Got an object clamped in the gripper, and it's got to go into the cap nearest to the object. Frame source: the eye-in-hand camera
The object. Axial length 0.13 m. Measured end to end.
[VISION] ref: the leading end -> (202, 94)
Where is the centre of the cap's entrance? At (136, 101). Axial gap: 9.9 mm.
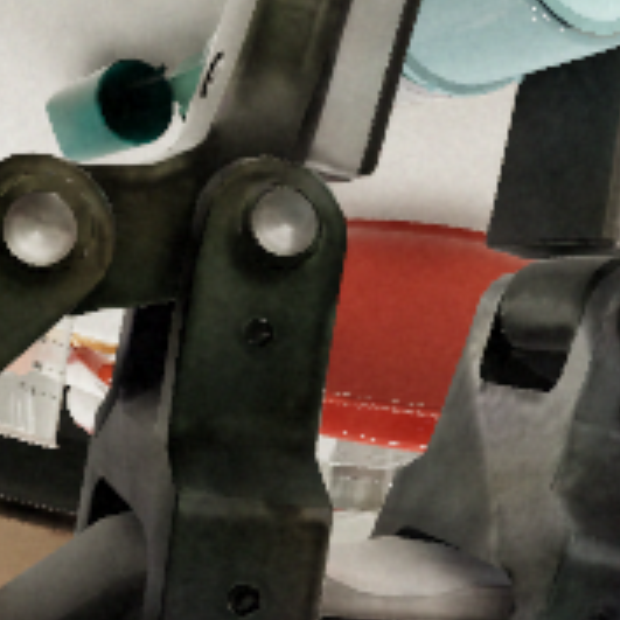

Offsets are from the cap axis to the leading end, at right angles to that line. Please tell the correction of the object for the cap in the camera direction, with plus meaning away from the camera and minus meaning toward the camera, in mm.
-9 mm

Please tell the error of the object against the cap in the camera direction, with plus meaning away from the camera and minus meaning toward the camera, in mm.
+9 mm

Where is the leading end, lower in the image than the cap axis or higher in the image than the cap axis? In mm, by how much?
Lower, 3 mm

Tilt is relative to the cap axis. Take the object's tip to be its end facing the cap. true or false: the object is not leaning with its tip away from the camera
false

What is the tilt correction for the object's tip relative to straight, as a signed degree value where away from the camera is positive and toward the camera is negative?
-14°

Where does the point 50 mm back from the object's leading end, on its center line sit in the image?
(296, 59)

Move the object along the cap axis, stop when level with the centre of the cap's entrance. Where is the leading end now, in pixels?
(178, 103)

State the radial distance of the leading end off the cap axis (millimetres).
10 mm
